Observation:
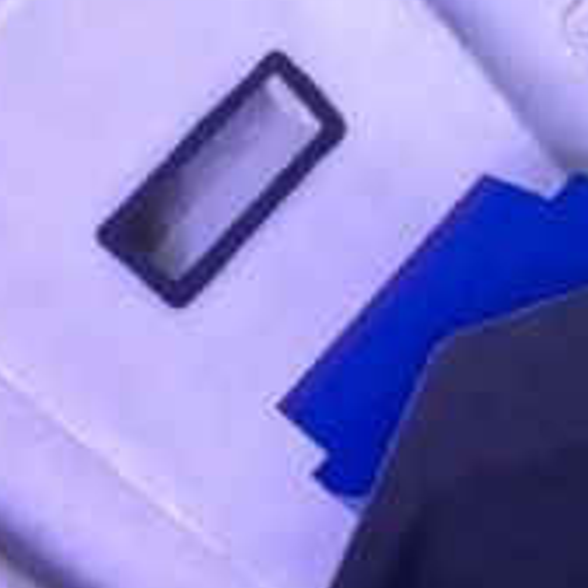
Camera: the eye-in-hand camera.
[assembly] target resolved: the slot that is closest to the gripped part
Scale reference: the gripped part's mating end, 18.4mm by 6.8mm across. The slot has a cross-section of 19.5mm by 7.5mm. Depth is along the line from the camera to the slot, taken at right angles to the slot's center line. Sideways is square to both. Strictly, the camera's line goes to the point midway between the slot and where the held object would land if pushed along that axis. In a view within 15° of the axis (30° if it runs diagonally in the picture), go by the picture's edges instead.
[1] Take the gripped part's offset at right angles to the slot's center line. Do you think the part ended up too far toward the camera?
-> Yes
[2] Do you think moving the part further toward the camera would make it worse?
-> Yes
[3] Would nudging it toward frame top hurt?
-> No
